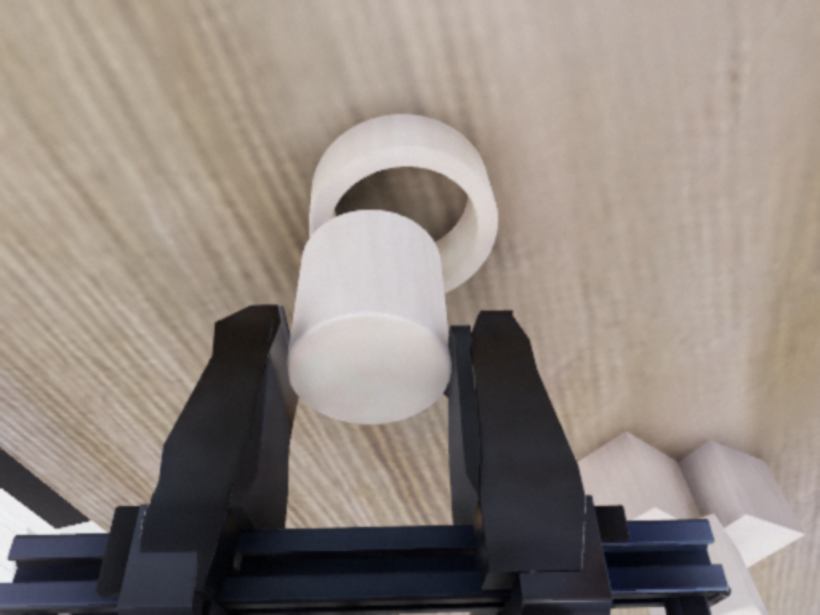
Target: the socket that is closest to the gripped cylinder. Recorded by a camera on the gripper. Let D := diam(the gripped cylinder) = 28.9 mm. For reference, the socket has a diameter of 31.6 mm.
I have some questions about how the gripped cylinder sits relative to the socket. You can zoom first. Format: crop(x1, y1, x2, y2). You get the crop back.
crop(200, 80, 540, 420)
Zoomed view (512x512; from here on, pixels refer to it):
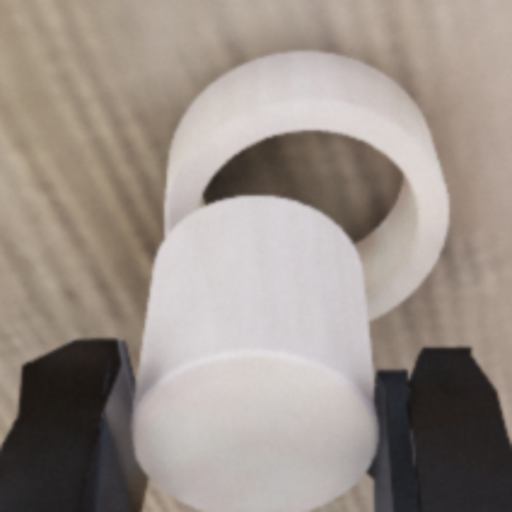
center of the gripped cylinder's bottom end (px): [258, 282]
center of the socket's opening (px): [307, 230]
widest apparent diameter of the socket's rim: 223 px
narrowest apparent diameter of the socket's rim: 182 px
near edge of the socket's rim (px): [303, 131]
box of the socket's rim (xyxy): [196, 132, 419, 315]
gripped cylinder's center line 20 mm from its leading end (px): [256, 383]
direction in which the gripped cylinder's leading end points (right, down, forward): [-0.03, -0.67, 0.74]
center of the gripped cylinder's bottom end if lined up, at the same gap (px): [311, 267]
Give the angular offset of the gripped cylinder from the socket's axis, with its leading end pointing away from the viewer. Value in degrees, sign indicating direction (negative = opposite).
0
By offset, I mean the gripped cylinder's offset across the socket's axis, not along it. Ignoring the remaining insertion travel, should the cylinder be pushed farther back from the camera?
No.
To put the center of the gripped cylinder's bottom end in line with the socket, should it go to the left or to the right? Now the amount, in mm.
7.4 mm right
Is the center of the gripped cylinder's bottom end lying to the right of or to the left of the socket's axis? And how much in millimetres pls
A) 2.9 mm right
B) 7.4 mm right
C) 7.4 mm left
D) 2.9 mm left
C
